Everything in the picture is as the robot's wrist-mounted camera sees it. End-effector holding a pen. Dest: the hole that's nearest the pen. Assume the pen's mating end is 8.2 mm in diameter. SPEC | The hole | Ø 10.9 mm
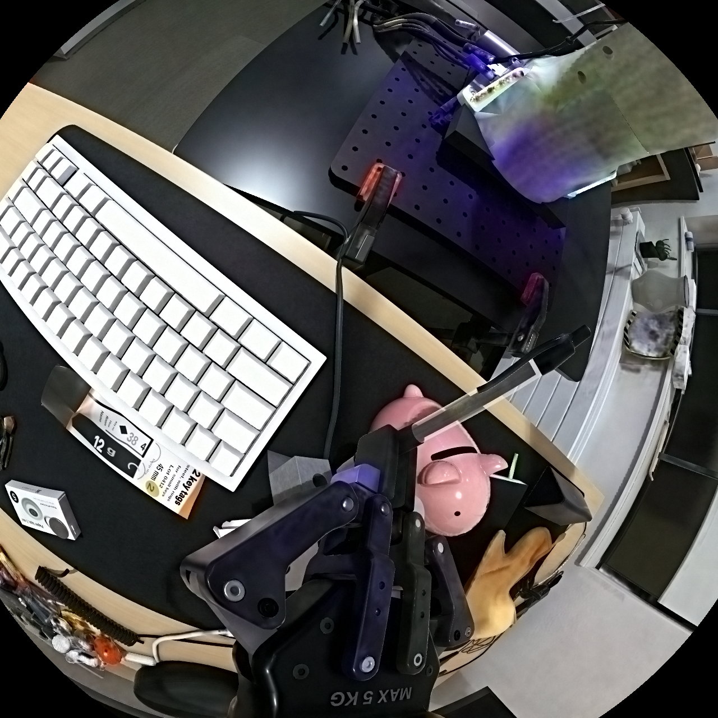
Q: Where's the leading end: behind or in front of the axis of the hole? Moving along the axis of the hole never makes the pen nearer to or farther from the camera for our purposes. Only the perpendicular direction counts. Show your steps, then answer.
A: Leading end at (338, 471), hole at (320, 481)
Gap along the axis ≈ 14.6 mm
Pushed straight in, it lands at (322, 481)
Its miss has a component of 2.7 px away from the viewer
Scale that way ≈ 1.18 px/mm
Offset = 2.7 / 1.18 = 2.3 mm
So: Behind

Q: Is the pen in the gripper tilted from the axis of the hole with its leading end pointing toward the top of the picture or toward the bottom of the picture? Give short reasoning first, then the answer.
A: Leading end at (338, 471)
50 mm back along its center line: (410, 437)
If it were straight, that would be at (406, 429)
The difference has a component of 9.4 px toward the bottom of the picture
At about 2.08 px/mm, that's 9.4 / 2.08 = 4.5 mm
Its back end leans asin(4.5 / 50) = 5° that way, so its leading end points toward the top of the picture
So: Up

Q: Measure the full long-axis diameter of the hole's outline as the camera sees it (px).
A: 18 px

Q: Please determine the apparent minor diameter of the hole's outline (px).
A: 13 px

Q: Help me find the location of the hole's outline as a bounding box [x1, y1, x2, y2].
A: [312, 473, 327, 490]

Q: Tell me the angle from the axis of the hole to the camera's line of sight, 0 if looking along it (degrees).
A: 45°

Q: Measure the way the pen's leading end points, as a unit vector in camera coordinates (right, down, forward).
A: [-0.71, 0.53, 0.47]

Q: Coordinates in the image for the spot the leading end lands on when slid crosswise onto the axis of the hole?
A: (335, 472)

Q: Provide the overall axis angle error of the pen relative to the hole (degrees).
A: 5°
